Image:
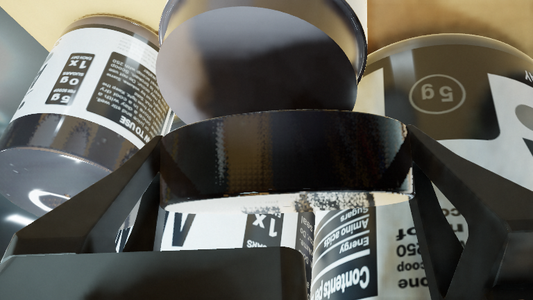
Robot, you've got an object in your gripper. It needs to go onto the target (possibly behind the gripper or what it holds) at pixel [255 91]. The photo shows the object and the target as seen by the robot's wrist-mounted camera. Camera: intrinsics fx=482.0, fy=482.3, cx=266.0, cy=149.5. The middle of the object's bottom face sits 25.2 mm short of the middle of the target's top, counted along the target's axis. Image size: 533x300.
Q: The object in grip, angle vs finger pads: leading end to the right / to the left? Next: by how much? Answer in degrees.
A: 0 deg
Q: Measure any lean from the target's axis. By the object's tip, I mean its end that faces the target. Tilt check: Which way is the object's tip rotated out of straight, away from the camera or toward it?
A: The tip is rotated 25° toward the camera.
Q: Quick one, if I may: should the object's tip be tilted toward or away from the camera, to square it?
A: Away
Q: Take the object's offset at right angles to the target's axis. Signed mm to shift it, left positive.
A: 14 mm
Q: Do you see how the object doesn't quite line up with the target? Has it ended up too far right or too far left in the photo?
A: It's ended up too far right.
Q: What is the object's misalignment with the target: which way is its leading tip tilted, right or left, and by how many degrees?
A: Left, 11 degrees
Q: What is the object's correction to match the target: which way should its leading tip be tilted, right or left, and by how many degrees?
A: Right, 11 degrees
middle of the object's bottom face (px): (283, 142)
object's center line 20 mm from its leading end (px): (286, 194)
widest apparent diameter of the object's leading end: 248 px
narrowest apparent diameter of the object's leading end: 52 px
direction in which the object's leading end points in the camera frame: [-0.04, -0.98, 0.19]
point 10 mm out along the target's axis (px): (252, 108)
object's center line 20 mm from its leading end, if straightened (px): (278, 186)
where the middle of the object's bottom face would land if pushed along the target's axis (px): (289, 94)
